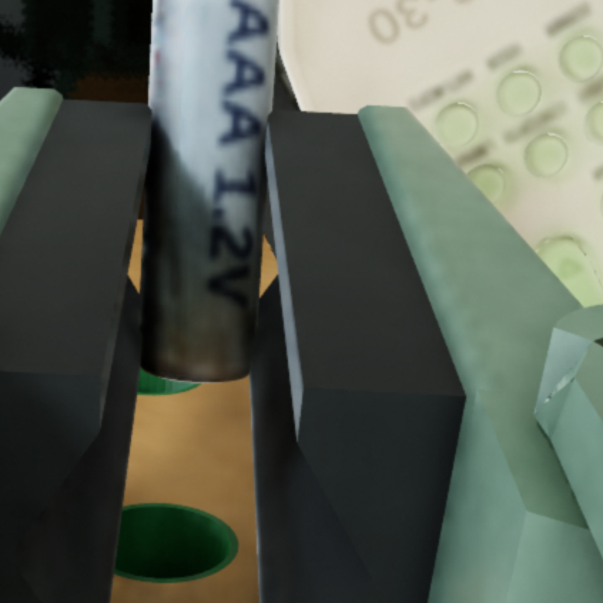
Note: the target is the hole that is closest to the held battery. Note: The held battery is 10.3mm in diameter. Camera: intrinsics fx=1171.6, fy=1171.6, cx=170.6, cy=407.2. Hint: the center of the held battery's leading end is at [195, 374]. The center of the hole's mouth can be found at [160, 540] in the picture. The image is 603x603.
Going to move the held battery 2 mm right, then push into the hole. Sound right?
Not yet. That move goes the wrong way. Swing the held battery's tail end 11° closer to the camera, pivoting on its leading end. Move the held battery 2 mm left. Then guide it straight in.
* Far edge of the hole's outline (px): [162, 506]
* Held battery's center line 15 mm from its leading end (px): [205, 200]
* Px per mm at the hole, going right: 10.8
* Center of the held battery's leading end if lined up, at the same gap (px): [167, 375]
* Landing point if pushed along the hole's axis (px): [185, 539]
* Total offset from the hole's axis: 2 mm
